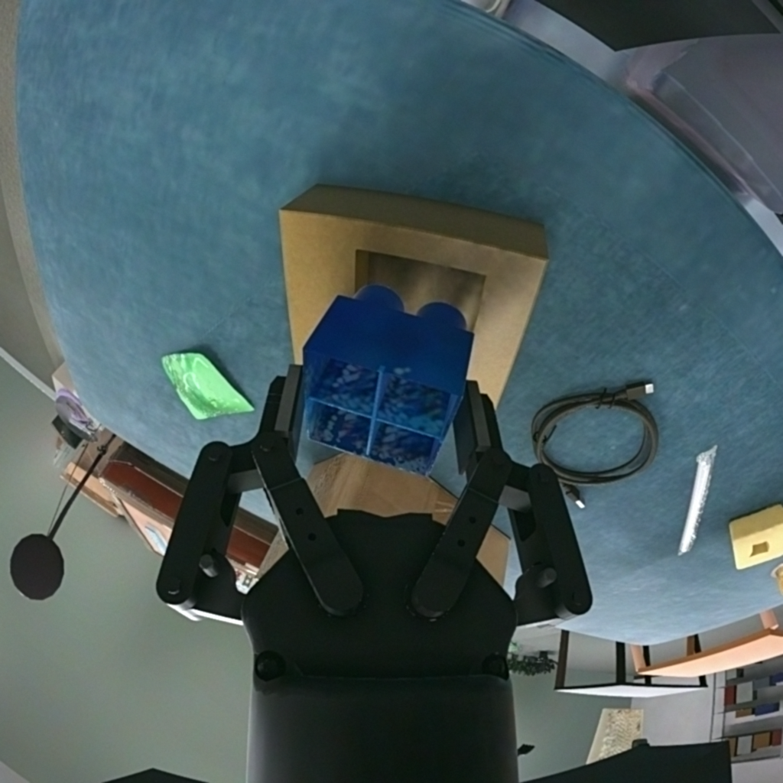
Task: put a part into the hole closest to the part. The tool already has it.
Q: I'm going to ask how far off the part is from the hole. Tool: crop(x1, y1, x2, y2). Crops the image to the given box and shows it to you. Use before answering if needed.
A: crop(280, 210, 570, 500)
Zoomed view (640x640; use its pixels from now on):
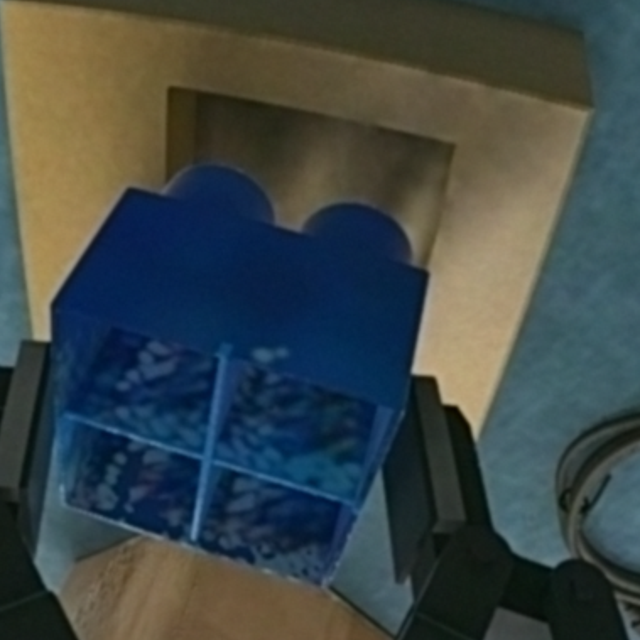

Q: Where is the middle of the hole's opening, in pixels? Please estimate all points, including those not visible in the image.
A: (294, 232)

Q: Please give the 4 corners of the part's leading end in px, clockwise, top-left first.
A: (174, 147), (425, 217), (365, 391), (157, 329)

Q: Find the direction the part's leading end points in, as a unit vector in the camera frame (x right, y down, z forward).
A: [0.27, -0.71, 0.65]

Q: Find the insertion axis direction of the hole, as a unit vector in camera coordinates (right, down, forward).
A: [0.27, -0.69, 0.67]

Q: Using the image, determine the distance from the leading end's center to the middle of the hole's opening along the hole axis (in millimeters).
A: 10.5 mm

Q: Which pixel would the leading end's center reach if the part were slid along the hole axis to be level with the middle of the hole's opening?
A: (288, 253)

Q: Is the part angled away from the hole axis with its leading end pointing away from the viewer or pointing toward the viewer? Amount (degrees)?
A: toward, 1°

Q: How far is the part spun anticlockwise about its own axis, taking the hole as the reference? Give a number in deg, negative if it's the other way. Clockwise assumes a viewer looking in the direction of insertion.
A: -4

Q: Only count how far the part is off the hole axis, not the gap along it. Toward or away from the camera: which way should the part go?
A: Toward the camera
